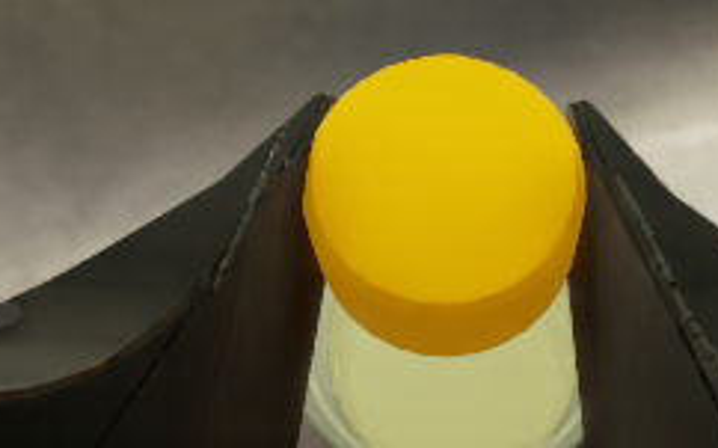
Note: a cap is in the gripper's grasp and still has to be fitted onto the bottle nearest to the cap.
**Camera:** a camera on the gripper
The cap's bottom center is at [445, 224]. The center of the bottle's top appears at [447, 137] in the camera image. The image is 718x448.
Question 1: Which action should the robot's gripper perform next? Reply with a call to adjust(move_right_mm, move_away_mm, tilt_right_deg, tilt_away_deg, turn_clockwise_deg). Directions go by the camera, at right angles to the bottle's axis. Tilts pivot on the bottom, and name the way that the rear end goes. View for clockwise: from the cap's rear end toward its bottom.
adjust(0.5, 16.6, 1, -6, 0)
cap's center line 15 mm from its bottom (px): [443, 174]
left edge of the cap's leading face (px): [315, 226]
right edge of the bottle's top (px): [541, 136]
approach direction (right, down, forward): [0.02, 0.48, 0.88]
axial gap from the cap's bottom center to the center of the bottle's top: 14.3 mm
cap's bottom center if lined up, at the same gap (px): [446, 101]
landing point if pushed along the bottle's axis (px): [446, 252]
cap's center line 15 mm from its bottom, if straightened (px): [444, 189]
